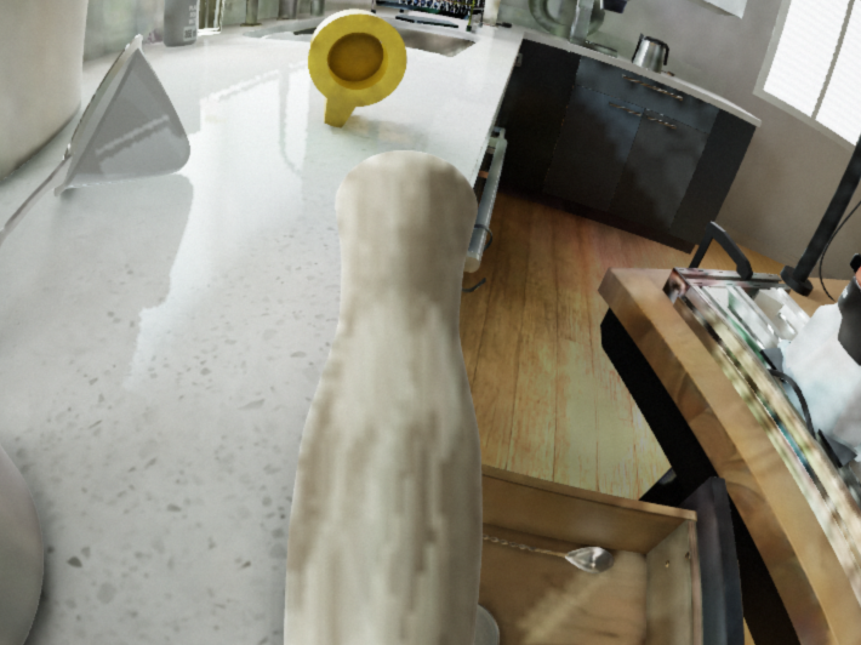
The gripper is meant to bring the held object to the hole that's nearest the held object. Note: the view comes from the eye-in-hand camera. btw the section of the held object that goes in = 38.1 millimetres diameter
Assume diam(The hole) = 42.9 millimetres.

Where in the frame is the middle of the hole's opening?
[357, 61]
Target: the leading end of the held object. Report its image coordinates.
[407, 191]
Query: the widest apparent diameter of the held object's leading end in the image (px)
125
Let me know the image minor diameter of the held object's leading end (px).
81
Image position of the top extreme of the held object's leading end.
[406, 146]
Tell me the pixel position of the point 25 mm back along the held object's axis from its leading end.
[402, 268]
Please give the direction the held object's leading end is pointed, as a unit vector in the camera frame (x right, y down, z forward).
[0.05, -0.90, 0.43]
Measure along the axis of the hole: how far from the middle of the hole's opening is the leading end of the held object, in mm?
Can't tell exactly from nearly end-on: about 193 to 228 mm. A side view would settle it.
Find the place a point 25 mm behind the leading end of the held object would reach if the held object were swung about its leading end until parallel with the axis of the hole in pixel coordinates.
[425, 239]
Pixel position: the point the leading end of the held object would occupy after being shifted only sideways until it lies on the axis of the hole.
[417, 203]
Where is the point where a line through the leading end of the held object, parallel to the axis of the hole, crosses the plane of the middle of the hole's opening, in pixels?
[353, 56]
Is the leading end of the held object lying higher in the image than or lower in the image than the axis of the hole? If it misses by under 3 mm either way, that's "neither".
higher
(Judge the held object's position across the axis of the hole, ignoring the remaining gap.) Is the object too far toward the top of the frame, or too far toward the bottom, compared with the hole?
Too far toward the top
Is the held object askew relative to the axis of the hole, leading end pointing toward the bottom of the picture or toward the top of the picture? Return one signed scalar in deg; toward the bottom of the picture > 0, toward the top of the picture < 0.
-22
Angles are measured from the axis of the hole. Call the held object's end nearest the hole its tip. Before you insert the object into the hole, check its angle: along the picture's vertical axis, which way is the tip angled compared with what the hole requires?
Up
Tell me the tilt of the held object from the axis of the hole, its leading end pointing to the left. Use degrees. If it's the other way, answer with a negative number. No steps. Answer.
-12
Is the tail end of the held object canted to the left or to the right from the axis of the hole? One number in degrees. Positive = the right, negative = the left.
-12
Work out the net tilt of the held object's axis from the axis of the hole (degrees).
26
